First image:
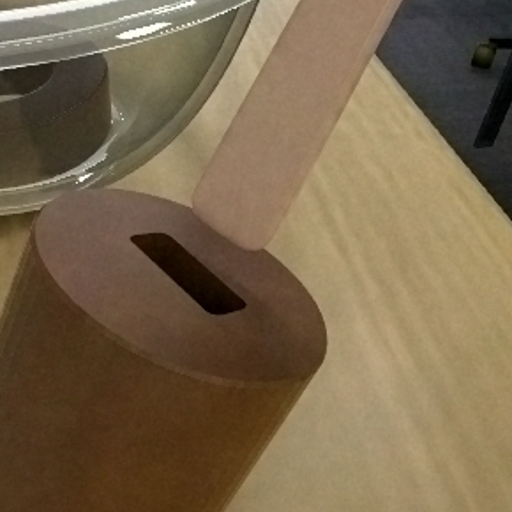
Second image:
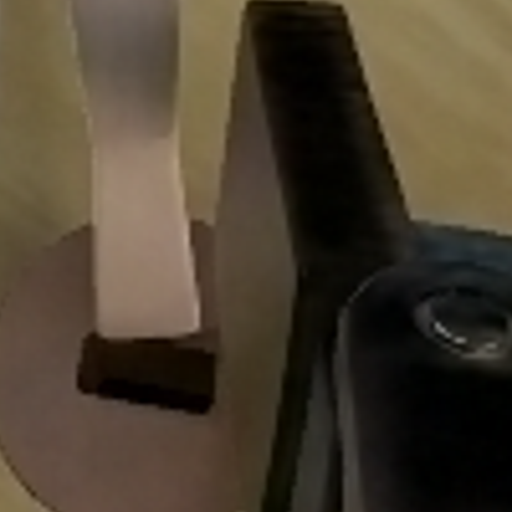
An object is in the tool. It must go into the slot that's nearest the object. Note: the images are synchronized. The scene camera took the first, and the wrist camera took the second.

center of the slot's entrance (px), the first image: (187, 271)
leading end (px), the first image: (223, 233)
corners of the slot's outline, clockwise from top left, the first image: (125, 235), (165, 231), (251, 307), (212, 317)
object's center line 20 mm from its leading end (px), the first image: (303, 85)
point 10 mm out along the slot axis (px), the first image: (221, 202)
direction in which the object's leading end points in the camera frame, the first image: [-0.42, 0.81, 0.41]
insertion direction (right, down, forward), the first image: [-0.39, 0.80, 0.46]
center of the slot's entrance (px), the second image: (147, 372)
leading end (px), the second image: (148, 326)
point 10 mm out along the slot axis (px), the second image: (144, 357)
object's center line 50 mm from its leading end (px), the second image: (137, 187)
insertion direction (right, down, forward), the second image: [0.08, 0.31, 0.95]
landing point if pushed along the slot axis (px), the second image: (149, 334)
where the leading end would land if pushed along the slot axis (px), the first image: (207, 264)
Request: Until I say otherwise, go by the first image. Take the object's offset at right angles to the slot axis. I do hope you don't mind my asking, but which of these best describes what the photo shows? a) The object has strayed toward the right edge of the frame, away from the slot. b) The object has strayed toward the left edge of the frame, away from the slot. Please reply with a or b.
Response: a
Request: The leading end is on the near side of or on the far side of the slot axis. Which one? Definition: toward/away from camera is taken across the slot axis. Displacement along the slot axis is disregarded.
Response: far side
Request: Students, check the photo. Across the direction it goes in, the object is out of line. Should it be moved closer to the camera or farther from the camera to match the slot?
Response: Closer
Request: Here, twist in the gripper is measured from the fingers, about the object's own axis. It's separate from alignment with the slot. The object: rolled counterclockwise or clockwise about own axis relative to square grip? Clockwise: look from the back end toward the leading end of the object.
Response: counterclockwise
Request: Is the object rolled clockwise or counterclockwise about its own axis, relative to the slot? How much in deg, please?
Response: counterclockwise, 14°
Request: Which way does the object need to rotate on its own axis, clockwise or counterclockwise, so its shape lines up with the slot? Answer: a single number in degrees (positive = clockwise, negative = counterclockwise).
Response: 14
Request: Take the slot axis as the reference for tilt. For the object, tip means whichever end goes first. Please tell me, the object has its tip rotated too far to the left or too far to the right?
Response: Too far to the left.
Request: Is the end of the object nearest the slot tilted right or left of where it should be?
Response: left
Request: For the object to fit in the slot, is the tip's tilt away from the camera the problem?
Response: No
